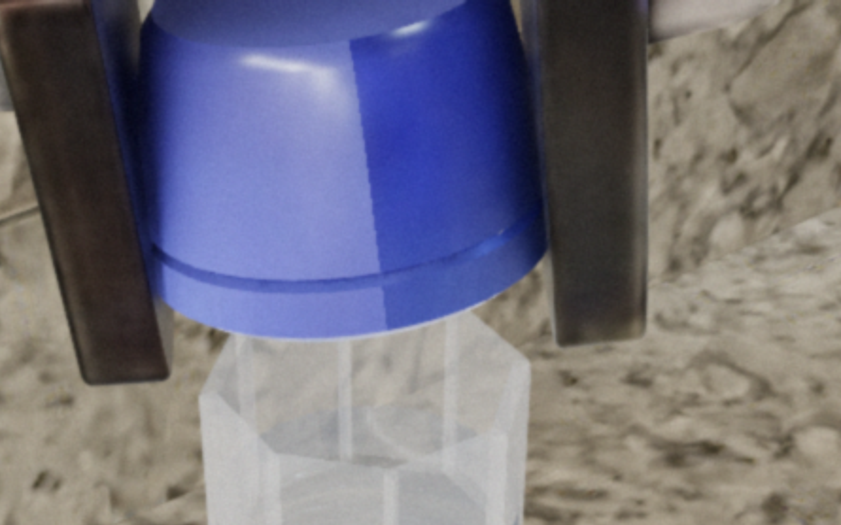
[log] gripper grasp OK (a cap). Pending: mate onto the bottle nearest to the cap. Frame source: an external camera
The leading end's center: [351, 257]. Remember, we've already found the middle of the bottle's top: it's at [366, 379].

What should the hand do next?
Tilt the cap's upper end 6° right and 8° toward the camera, pivoting on its leading end. Shift the cap 1 mm right and 7 mm toward the camera. Then guide it straight on.

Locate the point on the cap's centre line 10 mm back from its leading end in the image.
[337, 137]

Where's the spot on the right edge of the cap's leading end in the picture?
[552, 236]

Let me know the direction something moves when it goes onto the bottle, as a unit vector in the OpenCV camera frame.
[0.03, 0.75, 0.66]

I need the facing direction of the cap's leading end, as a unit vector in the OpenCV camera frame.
[0.12, 0.83, 0.55]

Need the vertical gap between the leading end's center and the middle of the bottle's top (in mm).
7 mm

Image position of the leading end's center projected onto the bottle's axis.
[365, 309]

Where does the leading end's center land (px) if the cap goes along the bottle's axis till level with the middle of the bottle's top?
[352, 327]

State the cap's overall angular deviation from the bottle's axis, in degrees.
9°
